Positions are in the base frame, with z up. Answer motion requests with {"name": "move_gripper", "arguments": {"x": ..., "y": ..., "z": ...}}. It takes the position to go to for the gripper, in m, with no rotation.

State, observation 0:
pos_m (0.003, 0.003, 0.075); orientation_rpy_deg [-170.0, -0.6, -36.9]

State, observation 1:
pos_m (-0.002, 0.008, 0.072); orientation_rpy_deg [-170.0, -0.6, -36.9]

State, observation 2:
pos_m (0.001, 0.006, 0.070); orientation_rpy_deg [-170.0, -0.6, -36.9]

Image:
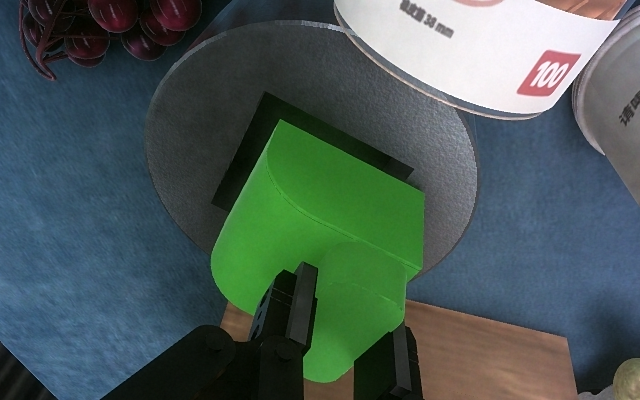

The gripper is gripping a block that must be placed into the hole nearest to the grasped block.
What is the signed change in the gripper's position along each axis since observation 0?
(-0.002, 0.003, -0.005)

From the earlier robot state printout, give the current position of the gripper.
(0.001, 0.006, 0.070)
